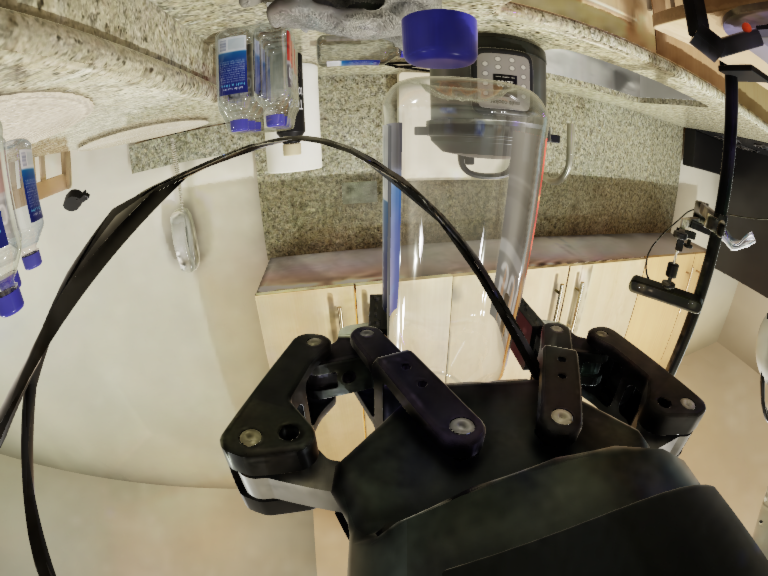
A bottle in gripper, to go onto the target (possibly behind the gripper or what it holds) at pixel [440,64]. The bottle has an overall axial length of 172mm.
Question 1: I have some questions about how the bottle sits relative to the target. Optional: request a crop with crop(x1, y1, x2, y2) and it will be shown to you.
crop(330, 0, 610, 280)
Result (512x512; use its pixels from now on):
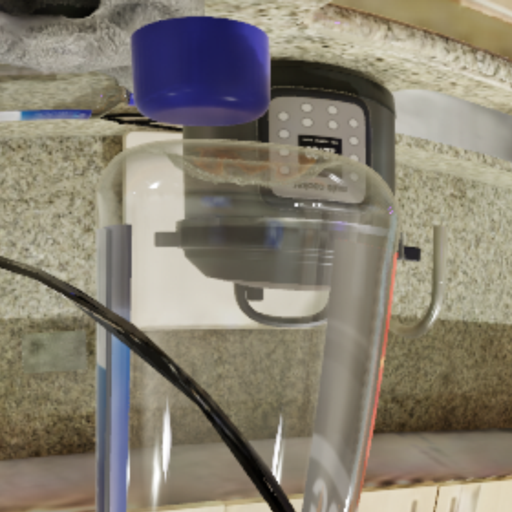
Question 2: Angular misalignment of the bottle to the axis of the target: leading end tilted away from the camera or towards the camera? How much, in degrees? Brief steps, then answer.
If it were straight, the bottle would be seen about 81° from end-on
It's seen about 84° from end-on
Its back end leans 84 - 81 = 3° away from the camera, so its leading end points towards the camera
So: 3° towards
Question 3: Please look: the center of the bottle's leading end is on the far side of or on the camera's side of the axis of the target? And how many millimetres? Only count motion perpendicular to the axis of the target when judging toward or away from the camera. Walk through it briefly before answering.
Leading end at (245,152), target at (202,117)
Gap along the axis ≈ 9.3 mm
Pushed straight on, it lands at (244,111)
Its miss has a component of 6.6 px towards the camera
Scale that way ≈ 0.91 px/mm
Offset = 6.6 / 0.91 = 7.3 mm
So: 7.3 mm to the camera's side
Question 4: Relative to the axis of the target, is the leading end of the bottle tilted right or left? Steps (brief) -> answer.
Leading end at (245,152)
50 mm back along its center line: (233,370)
If it were straight, that would be at (243,374)
The difference has a component of 9.7 px left
At about 4.38 px/mm, that's 9.7 / 4.38 = 2.2 mm
Its back end leans asin(2.2 / 50) = 3° that way, so its leading end points right
So: right
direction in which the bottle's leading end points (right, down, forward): [0.00, -0.88, -0.48]
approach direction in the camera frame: [-0.03, -0.91, -0.42]
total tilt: 4°
